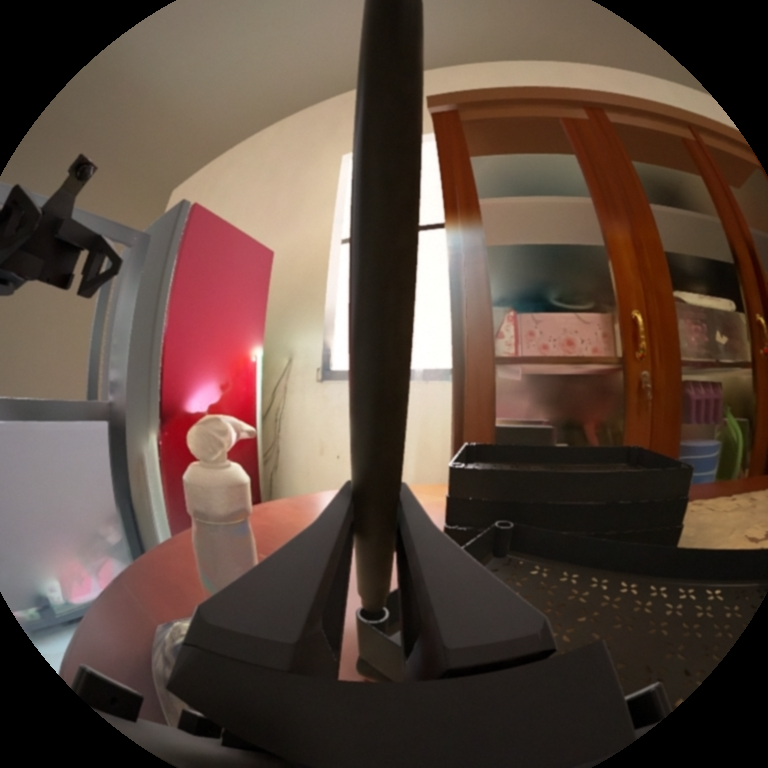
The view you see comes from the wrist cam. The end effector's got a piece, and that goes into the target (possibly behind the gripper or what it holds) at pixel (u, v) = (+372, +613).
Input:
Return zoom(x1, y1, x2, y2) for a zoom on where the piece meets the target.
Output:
zoom(310, 530, 430, 650)
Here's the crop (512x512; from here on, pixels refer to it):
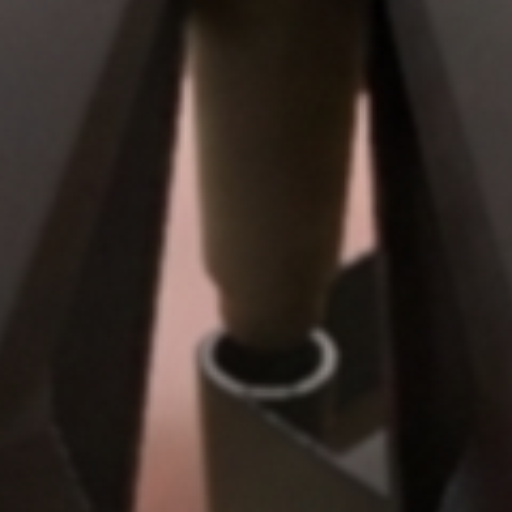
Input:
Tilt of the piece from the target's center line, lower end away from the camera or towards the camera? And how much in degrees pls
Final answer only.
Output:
away, 26°
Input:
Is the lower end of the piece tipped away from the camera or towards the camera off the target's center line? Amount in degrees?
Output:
away, 26°
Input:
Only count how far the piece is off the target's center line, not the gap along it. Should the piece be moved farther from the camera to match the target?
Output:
No
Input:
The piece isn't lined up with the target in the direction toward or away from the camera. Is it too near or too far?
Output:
Too far
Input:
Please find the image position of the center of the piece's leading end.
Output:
[270, 308]
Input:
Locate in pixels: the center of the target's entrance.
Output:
[267, 354]
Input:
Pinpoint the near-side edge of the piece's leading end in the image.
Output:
[269, 353]
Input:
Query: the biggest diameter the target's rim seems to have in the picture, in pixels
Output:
109 px
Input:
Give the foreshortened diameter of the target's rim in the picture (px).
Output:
65 px
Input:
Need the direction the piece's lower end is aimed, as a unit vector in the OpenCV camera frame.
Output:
[-0.03, 0.91, 0.40]
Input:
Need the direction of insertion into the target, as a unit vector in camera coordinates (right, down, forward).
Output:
[-0.03, 1.00, -0.04]
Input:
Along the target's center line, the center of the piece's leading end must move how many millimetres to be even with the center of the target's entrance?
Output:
6.3 mm
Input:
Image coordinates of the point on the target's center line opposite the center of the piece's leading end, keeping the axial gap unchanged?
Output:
[268, 320]
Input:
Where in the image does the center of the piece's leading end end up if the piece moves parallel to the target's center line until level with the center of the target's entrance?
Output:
[269, 342]
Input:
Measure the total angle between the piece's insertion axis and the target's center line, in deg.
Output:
26°
